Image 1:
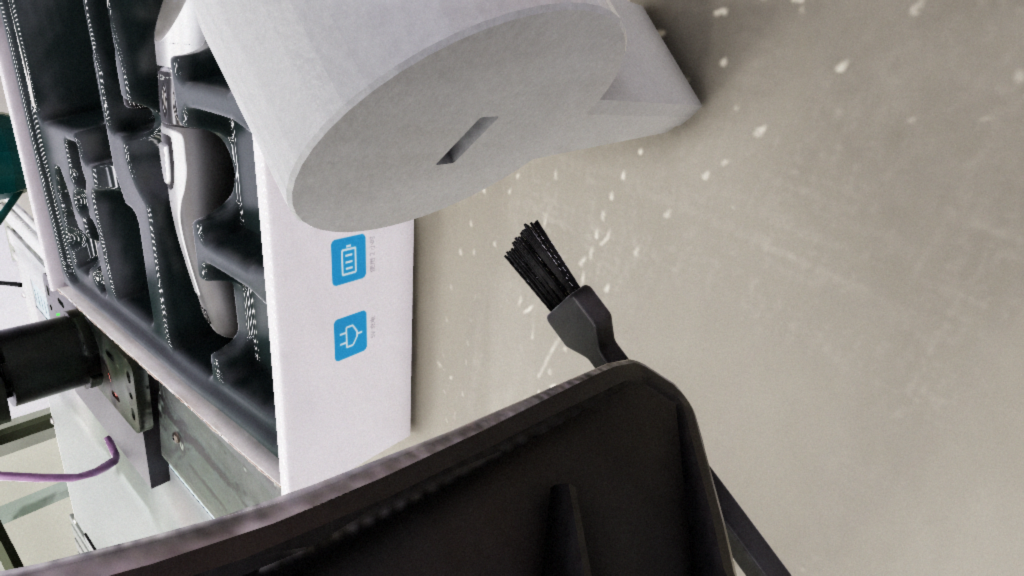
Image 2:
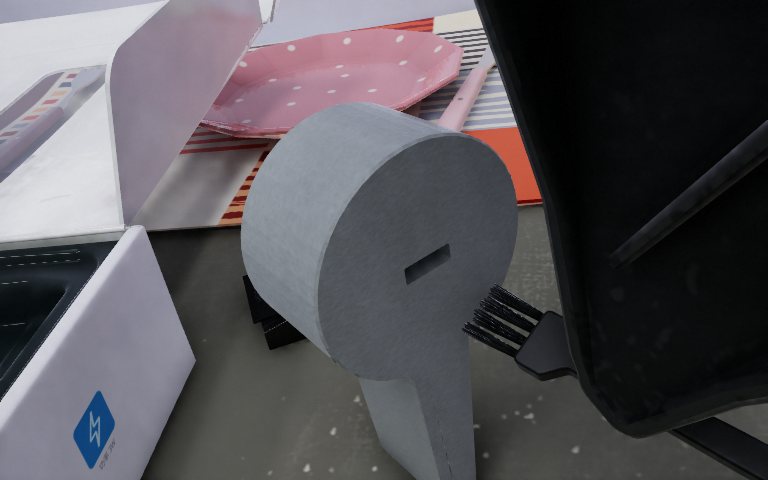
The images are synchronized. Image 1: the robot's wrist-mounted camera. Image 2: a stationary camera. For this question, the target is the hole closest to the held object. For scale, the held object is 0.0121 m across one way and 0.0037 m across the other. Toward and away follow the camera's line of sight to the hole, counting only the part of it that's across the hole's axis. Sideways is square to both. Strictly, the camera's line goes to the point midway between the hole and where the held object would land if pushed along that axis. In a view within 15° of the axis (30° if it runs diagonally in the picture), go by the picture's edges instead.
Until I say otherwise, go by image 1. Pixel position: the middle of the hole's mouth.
x=466, y=141
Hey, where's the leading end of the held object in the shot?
x=516, y=235
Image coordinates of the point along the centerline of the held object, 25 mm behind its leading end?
x=612, y=364
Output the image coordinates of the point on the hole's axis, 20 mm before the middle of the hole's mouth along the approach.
x=526, y=251
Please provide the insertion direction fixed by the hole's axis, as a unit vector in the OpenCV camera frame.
[-0.47, -0.88, 0.11]
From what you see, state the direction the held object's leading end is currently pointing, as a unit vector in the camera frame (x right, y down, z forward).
[-0.58, -0.80, 0.12]
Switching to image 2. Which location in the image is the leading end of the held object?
x=477, y=307
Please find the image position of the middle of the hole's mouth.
x=428, y=263
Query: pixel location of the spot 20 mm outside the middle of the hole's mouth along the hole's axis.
x=495, y=302
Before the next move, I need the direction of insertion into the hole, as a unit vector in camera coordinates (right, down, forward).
[-0.61, -0.35, 0.71]
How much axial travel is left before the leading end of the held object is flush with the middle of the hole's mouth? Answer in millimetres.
16.6 mm
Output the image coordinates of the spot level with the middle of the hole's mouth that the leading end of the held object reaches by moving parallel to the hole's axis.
x=423, y=275
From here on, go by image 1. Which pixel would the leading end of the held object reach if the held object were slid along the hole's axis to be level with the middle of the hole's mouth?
x=468, y=147
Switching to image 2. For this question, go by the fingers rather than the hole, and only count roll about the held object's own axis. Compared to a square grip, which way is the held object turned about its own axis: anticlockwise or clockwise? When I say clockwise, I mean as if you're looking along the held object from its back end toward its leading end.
Anticlockwise
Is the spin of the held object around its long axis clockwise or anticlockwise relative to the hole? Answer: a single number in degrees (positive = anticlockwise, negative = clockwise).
23
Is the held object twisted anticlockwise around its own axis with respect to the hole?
Yes
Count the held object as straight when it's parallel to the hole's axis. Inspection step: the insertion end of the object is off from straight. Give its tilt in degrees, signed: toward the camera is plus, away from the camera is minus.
8°
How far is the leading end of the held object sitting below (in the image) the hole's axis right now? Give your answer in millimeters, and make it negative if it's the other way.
2.6
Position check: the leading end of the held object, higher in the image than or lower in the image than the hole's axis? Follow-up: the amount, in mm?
Lower, 2.6 mm
